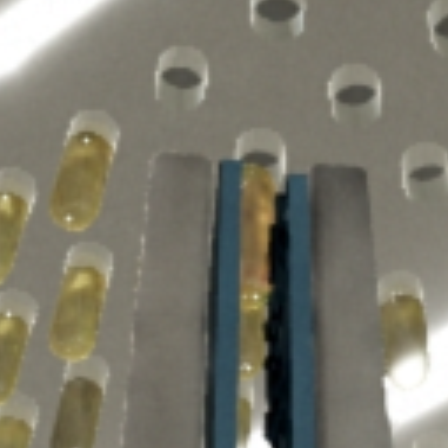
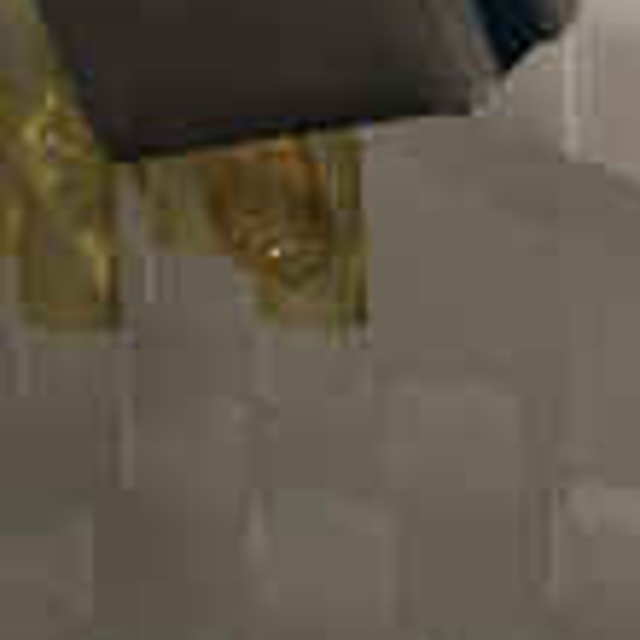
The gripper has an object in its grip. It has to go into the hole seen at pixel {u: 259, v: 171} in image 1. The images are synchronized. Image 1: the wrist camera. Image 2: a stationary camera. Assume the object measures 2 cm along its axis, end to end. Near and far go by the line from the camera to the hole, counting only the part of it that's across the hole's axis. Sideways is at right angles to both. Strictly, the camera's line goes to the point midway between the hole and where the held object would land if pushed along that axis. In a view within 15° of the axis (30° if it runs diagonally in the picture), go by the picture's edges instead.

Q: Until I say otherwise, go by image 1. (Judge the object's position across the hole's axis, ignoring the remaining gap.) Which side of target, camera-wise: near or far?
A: Near.
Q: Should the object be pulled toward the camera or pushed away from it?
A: pushed
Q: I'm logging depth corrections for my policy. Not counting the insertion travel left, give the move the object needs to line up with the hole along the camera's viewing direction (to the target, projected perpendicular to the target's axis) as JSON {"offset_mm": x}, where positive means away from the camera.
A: {"offset_mm": 5.8}
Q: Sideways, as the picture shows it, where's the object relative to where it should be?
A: Too far left
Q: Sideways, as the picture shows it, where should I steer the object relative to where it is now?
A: Further right
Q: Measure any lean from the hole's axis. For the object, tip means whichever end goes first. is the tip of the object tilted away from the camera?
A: no
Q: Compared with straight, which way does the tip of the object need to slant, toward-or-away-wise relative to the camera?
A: Away from the camera
